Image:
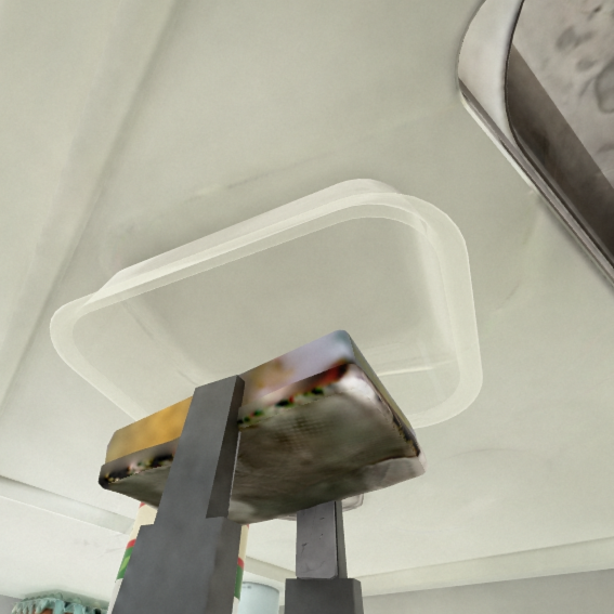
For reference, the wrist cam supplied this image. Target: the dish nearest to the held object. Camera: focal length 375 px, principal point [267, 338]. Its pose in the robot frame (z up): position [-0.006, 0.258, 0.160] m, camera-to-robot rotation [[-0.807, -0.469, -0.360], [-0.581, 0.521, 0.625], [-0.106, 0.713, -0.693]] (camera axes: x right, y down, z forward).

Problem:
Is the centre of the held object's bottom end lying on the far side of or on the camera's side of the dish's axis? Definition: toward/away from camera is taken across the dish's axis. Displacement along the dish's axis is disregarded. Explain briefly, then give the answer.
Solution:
Leading end at [265, 425], dish at [261, 374]
Gap along the axis ≈ 36.0 mm
Pushed straight in, it lands at [274, 353]
Its miss has a component of 22.5 px towards the camera
Scale that way ≈ 1.43 px/mm
Offset = 22.5 / 1.43 = 15.7 mm
So: Camera's side
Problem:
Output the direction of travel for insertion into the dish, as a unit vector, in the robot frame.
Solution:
[0.00, 0.00, -1.00]
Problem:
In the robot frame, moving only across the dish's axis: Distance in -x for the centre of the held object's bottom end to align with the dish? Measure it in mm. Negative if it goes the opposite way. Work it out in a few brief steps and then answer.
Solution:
Move right ≈ -4.5 mm, along [-0.86, -0.51, 0.00]
Move away from the camera ≈ 15.8 mm, along [-0.51, 0.86, 0.00]
x: -4.5 × -0.86 + 15.8 × -0.51 = -4.2 mm
So: +4.2
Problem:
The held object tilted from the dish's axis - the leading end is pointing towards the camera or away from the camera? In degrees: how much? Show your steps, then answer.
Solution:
Leading end at [265, 425]
20 mm back along its center line: [268, 477]
If it were straight, that would be at [258, 477]
The difference has a component of 0.4 px towards the camera
At about 1.29 px/mm, that's 0.4 / 1.29 = 0.3 mm
Its back end leans asin(0.3 / 20) = 1° that way, so its leading end points away from the camera
So: 1° away
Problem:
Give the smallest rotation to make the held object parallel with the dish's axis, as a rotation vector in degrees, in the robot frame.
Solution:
[-5, 7, 0]
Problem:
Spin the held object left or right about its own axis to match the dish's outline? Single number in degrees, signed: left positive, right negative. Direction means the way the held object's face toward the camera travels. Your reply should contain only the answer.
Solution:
-6
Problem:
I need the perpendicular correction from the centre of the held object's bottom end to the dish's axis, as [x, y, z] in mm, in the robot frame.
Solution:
[-4.2, 15.8, 0.0]
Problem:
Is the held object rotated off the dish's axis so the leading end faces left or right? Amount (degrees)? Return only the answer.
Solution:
9° left
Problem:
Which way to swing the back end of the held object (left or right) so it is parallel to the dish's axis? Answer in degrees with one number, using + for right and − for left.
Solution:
-9
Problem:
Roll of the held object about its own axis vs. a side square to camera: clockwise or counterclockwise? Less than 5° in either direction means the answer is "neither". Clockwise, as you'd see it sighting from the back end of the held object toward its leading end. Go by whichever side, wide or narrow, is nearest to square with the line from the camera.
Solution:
Counterclockwise
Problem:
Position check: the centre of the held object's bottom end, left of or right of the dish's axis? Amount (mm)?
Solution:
4.5 mm right
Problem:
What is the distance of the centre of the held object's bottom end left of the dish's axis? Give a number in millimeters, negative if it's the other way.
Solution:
-4.5
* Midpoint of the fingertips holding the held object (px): [276, 434]
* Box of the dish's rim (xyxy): [63, 222, 467, 450]
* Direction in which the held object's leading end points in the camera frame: [-0.05, -0.71, 0.70]
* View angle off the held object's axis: 59°
